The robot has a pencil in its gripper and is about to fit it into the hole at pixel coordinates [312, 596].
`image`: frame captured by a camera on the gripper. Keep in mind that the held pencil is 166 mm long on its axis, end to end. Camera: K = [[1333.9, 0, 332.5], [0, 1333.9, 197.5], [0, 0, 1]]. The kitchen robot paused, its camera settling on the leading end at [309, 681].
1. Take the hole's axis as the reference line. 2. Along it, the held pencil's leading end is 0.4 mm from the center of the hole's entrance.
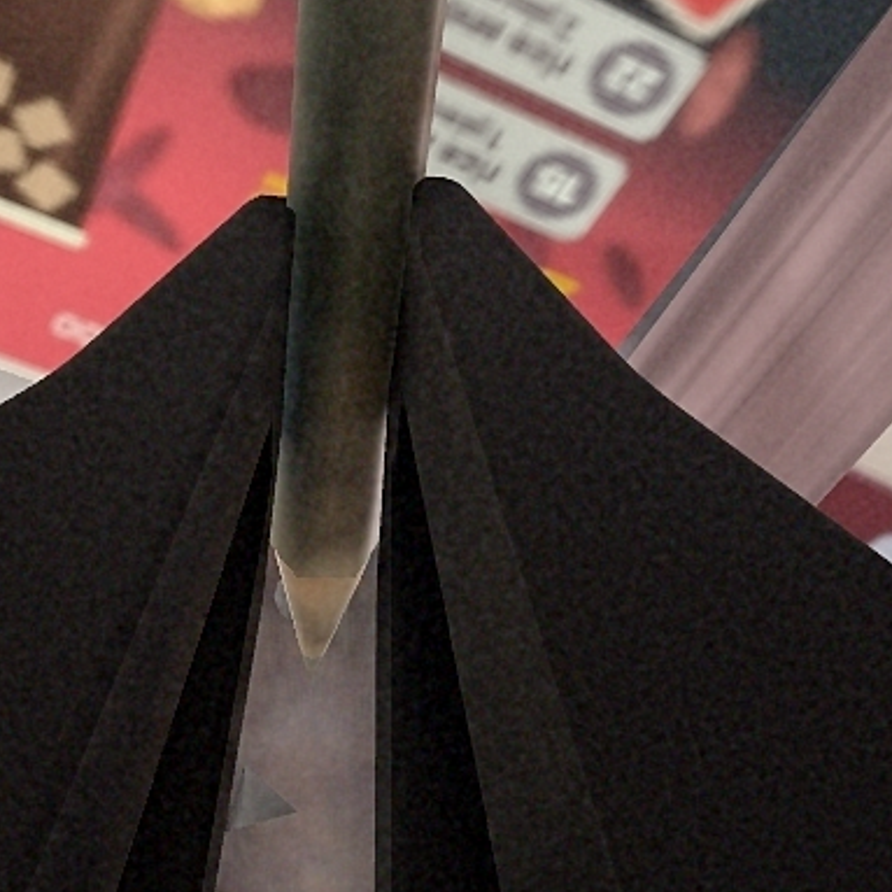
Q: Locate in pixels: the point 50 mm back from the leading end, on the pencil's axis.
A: [360, 137]
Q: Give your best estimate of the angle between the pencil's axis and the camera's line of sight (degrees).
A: 38°
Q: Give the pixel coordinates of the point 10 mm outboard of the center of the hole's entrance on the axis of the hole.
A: [319, 515]
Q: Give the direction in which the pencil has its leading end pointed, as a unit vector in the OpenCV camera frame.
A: [-0.07, 0.84, 0.53]
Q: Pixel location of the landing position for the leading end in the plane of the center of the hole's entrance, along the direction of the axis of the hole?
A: [309, 684]
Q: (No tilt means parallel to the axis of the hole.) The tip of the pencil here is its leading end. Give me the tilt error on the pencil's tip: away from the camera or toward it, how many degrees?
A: Toward the camera, 2°
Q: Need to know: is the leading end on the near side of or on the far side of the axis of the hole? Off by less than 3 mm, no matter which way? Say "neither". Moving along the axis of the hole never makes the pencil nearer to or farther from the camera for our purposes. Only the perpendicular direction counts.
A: Near side
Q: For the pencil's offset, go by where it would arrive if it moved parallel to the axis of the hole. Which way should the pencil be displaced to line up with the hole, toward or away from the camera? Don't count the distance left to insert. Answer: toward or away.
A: away
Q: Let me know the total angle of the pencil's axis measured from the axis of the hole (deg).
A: 2°
